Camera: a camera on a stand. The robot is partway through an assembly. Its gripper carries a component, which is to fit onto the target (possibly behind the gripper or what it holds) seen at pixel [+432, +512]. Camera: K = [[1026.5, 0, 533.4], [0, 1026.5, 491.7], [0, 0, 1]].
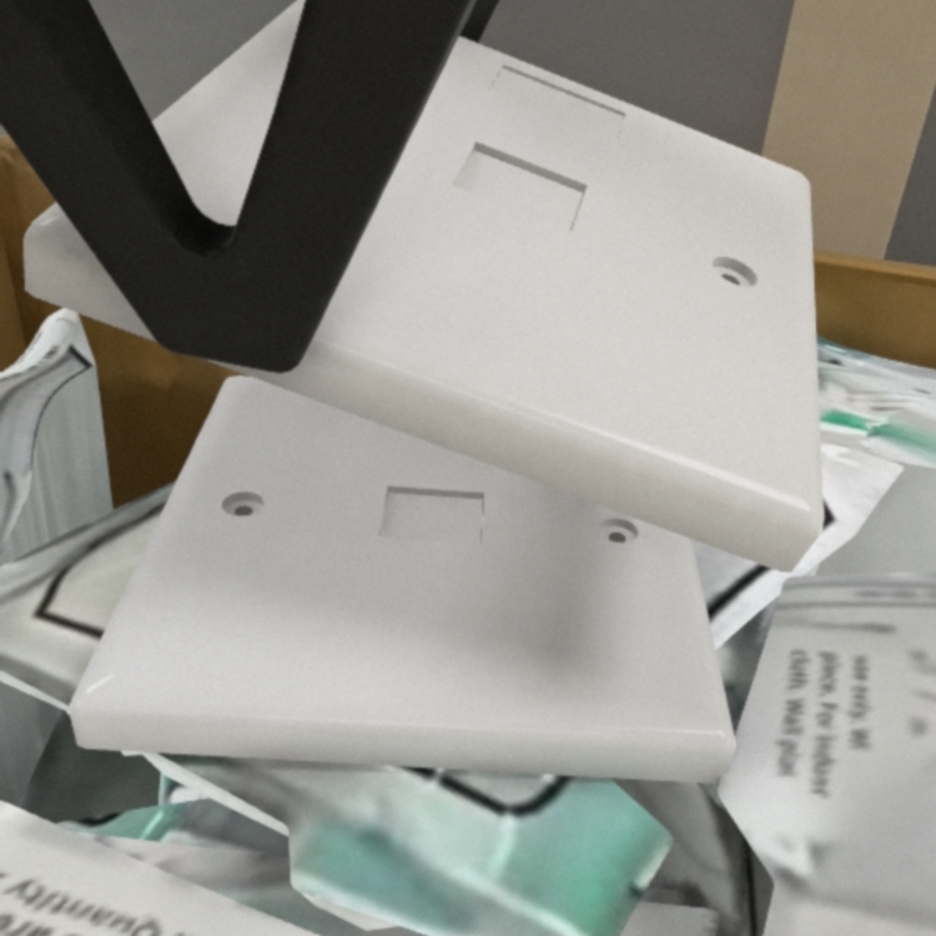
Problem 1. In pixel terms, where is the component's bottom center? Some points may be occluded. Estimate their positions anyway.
[502, 244]

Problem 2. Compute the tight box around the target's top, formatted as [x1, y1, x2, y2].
[76, 370, 731, 718]

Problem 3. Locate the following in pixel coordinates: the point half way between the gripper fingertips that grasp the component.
[353, 170]

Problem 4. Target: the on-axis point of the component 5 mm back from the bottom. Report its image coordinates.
[512, 213]

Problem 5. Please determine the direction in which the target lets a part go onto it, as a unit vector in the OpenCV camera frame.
[-0.09, 0.82, 0.57]

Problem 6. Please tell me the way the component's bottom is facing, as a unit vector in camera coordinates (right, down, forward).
[-0.30, 0.68, 0.67]

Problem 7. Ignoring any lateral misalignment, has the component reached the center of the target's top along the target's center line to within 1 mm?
No

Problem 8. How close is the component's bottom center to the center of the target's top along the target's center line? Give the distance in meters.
0.0474 m

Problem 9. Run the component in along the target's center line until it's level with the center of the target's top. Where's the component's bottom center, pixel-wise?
[481, 517]

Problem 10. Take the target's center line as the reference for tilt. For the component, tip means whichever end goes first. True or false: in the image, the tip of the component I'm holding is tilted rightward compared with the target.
False

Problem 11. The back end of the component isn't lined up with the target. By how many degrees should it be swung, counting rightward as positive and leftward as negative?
-12°

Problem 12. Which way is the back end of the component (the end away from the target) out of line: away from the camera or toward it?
Toward it

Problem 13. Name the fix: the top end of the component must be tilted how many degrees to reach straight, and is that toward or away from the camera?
10 degrees away from the camera

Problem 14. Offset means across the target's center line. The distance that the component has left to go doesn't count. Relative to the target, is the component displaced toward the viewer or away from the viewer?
Toward the viewer

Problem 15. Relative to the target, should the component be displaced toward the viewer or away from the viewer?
Away from the viewer

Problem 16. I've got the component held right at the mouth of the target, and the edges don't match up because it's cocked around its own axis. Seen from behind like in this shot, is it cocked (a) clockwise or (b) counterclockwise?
a

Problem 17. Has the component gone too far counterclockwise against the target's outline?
No

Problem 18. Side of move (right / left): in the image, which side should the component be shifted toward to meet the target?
Left

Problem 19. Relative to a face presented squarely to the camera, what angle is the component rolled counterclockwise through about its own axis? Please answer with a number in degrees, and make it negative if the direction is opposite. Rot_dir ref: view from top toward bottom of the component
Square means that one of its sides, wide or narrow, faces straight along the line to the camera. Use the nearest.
-3
